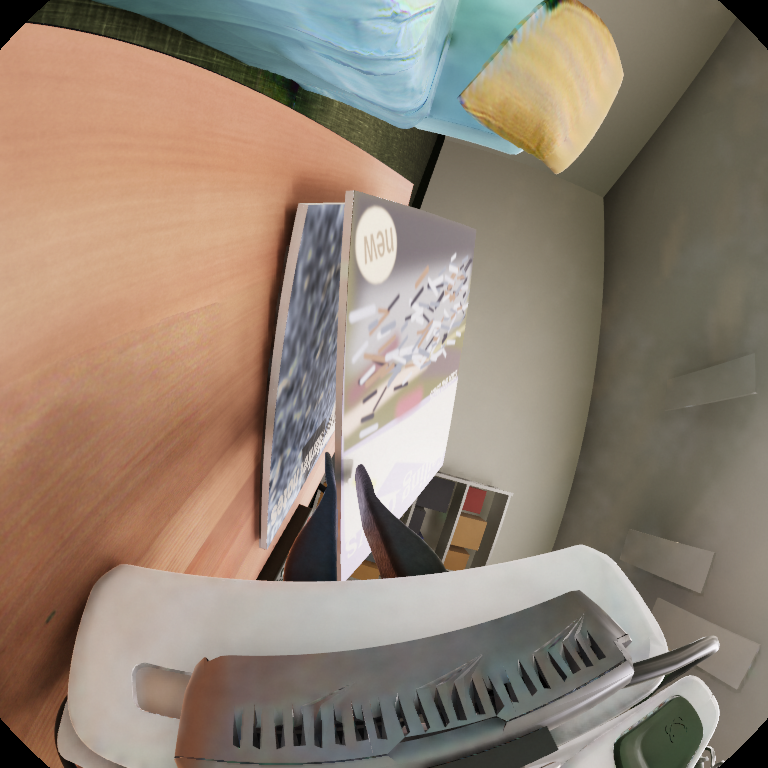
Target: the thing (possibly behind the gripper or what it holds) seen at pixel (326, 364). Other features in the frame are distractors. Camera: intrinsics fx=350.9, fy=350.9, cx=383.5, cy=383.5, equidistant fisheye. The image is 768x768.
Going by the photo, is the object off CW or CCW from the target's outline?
It's off 2° CW.

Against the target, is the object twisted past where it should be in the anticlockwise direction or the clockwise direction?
clockwise

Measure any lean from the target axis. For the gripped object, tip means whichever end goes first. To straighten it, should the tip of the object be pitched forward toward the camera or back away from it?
The tip should be pitched forward toward the camera.

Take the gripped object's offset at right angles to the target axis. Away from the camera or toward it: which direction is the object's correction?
Away from the camera.

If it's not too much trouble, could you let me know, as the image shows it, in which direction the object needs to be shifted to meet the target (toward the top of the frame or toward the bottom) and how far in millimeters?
Toward the bottom of the frame, 2 mm

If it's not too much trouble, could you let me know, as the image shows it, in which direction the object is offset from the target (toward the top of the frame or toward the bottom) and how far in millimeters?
Toward the top of the frame, 2 mm

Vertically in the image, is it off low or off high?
High
